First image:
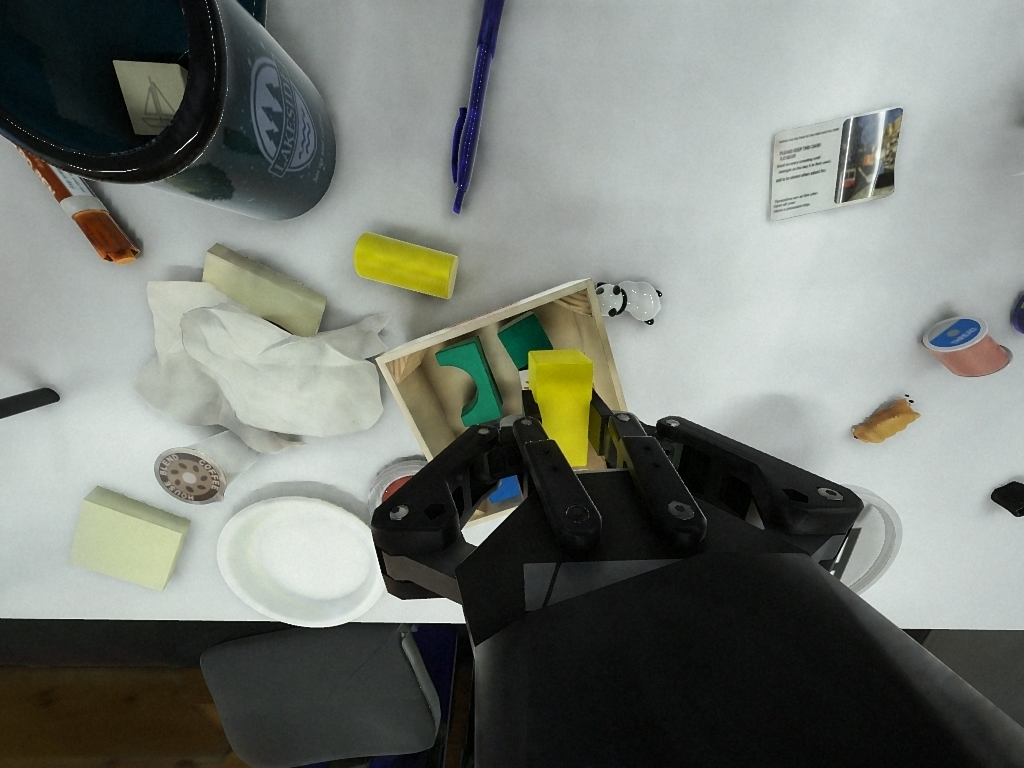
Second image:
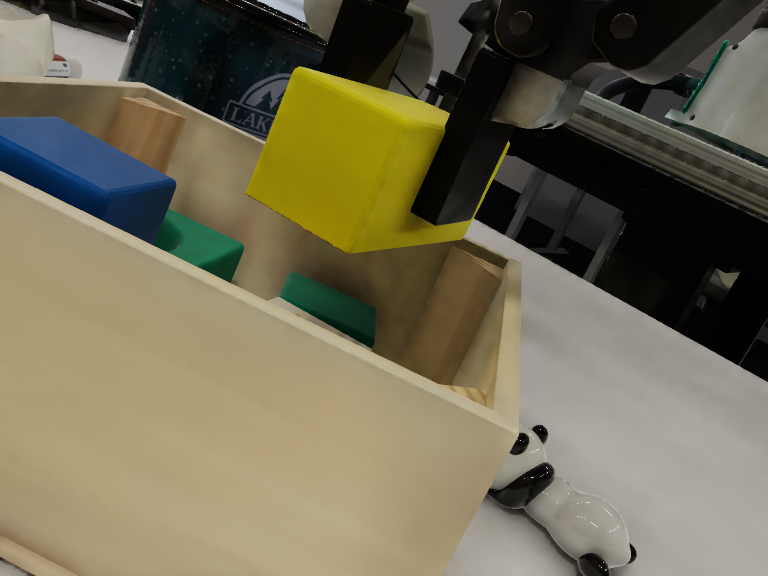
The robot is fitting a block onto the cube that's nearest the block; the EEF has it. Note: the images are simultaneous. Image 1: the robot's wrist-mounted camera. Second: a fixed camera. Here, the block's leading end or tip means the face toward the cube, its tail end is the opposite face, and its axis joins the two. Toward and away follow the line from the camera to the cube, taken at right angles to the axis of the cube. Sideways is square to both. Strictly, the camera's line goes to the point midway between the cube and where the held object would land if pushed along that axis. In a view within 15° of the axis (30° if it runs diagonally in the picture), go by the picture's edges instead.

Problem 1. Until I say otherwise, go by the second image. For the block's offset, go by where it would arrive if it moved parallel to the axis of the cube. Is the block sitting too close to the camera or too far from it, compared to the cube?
Too far
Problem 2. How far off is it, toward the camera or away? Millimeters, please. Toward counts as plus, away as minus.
-2 mm
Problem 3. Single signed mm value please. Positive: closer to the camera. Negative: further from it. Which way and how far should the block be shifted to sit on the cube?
2
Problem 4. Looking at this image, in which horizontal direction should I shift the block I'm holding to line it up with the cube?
To the left.
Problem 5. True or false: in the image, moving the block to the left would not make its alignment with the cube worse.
True
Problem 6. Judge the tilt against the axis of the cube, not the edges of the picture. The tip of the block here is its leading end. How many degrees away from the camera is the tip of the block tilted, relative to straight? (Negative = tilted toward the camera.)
2°
